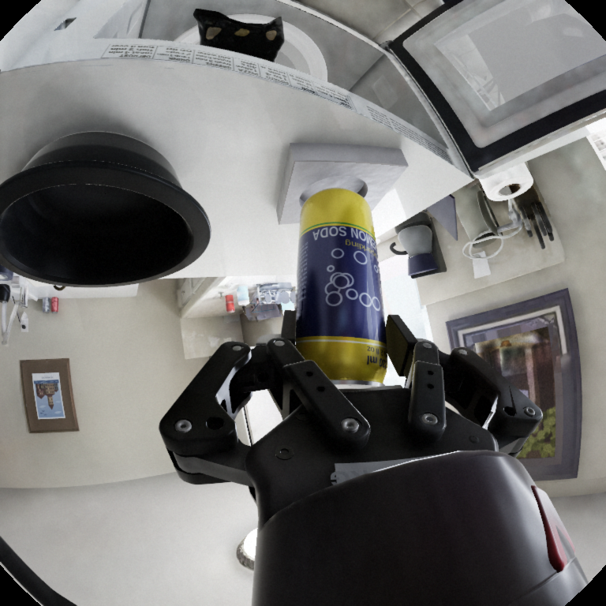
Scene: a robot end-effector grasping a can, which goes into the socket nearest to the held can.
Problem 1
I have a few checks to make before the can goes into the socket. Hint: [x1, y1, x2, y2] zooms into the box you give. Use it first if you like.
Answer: [150, 100, 490, 440]
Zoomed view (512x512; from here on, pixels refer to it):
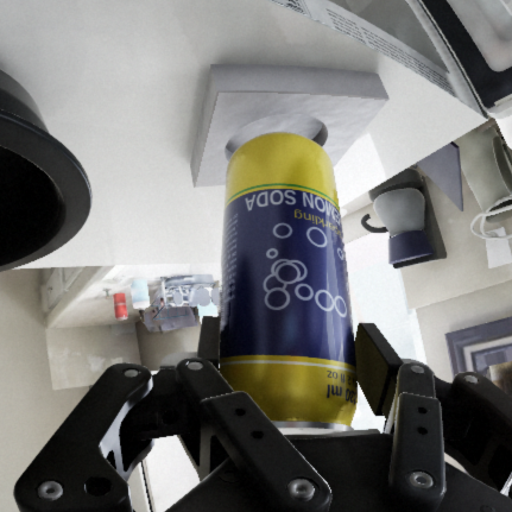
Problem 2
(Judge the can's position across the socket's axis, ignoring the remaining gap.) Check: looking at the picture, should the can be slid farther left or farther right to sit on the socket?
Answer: Farther right
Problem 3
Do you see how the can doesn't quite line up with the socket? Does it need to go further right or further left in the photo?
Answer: It needs to go further right.
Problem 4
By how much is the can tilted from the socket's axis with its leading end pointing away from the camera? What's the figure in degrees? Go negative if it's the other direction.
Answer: 18
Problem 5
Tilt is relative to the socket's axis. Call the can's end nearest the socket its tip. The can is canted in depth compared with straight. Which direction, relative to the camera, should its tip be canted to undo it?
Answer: Toward the camera
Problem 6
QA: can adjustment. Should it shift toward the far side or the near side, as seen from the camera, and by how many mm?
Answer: Far side, 9.7 mm
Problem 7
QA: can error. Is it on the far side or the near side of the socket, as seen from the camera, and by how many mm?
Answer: Near side, 9.7 mm
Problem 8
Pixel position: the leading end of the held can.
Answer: (279, 164)
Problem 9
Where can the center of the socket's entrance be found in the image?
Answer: (276, 145)
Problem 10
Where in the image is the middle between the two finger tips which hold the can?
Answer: (286, 338)
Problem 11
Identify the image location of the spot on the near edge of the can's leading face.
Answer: (272, 130)
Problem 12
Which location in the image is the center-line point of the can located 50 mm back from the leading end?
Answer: (282, 237)
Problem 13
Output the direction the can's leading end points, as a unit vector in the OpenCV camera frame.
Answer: [0.04, -0.90, 0.44]
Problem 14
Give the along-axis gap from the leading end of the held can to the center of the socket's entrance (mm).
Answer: 18.8 mm
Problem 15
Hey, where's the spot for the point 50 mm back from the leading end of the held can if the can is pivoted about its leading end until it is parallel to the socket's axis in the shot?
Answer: (300, 247)
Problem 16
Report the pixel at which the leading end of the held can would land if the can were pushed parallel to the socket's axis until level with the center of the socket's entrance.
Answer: (272, 137)
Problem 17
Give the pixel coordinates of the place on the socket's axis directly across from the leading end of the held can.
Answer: (284, 171)
